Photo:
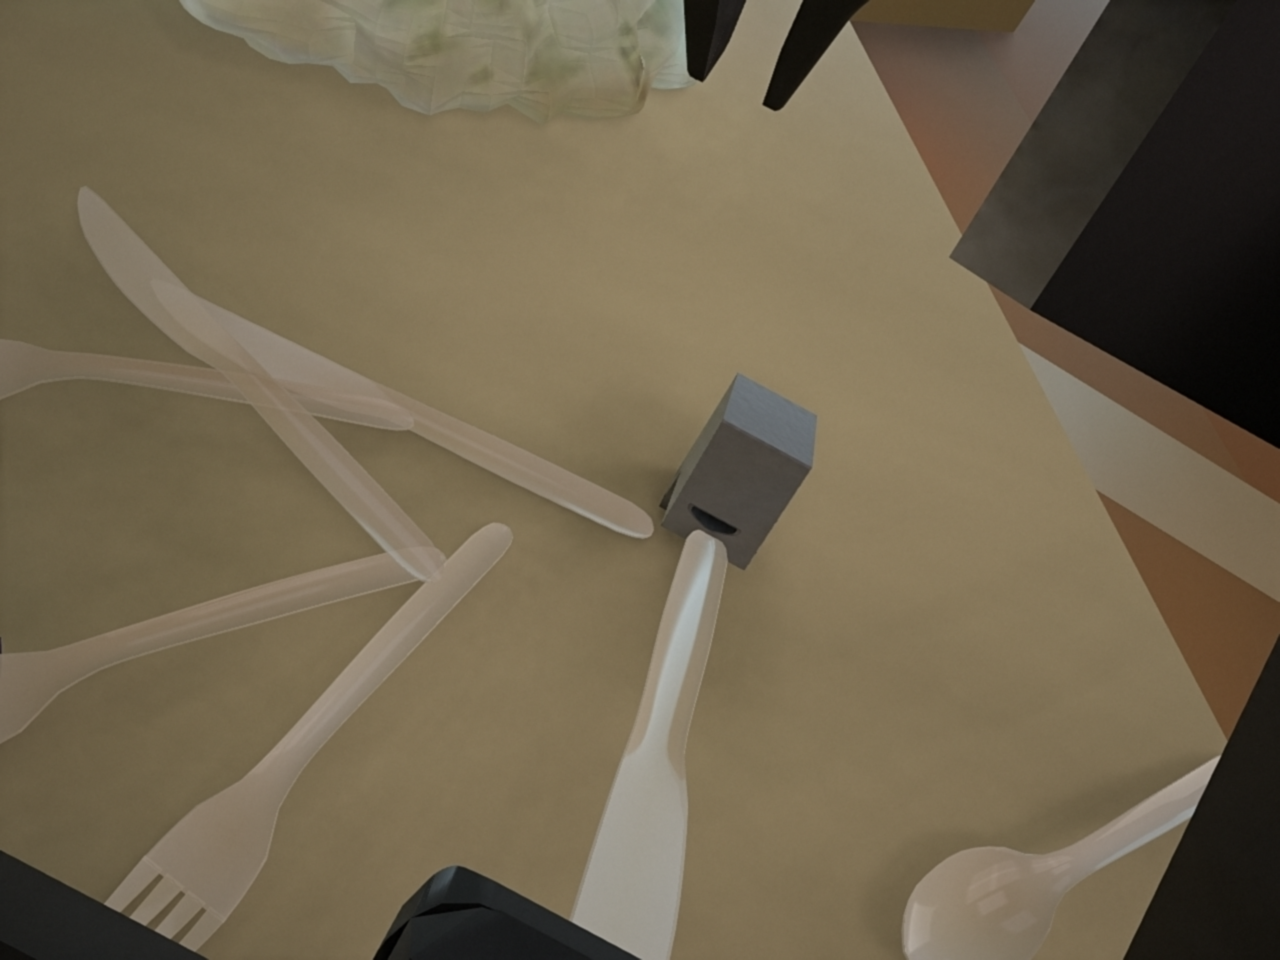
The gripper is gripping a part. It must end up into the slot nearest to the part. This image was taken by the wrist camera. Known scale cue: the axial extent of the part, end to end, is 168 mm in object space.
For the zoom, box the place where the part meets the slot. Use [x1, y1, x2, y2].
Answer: [640, 470, 790, 620]
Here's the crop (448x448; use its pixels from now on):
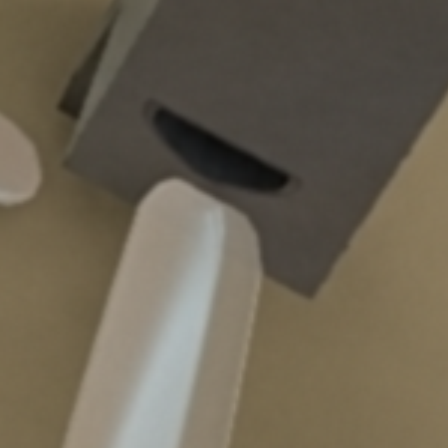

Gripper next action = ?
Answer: Swing the part's back end 2° away from the viewer, pivoting on its leading end. Move the part 3.5 mm toward the viewer. Then push it straight in.

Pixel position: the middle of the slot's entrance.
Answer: (214, 158)

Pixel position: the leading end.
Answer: (206, 196)

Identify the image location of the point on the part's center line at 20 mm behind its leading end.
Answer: (180, 304)

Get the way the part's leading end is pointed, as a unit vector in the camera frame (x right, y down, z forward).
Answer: [0.17, -0.39, 0.91]

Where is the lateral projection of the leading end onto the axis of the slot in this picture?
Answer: (213, 161)

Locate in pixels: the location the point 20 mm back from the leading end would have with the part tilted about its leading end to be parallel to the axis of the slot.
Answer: (174, 312)

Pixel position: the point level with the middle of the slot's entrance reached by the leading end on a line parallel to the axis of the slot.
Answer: (207, 193)
